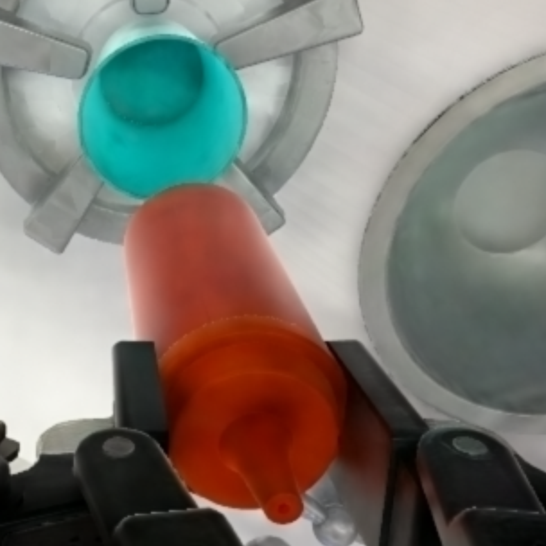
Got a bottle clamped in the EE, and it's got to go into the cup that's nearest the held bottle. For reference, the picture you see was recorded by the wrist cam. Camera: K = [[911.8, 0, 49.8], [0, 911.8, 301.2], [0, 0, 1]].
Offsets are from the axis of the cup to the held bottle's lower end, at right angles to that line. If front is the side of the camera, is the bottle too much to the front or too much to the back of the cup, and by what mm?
Too much to the back, 22.1 mm.
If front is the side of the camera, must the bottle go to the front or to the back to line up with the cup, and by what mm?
To the front, 22.1 mm.
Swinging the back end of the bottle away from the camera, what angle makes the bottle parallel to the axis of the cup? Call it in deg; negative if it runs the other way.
-1.6
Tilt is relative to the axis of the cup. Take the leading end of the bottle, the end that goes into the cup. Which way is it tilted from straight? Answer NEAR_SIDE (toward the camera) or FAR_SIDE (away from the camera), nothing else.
NEAR_SIDE
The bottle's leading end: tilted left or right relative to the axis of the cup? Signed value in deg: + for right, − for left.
+0.9
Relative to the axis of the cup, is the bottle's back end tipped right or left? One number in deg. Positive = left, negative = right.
+0.9
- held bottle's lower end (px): [192, 245]
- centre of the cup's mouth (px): [162, 121]
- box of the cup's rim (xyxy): [82, 40, 242, 197]
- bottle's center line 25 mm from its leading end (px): [200, 288]
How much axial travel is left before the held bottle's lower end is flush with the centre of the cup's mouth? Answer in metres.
Can't tell exactly when looking along the axis: about 0.0370 to 0.0650 m. A look from the side would settle it.
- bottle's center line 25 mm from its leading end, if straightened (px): [201, 285]
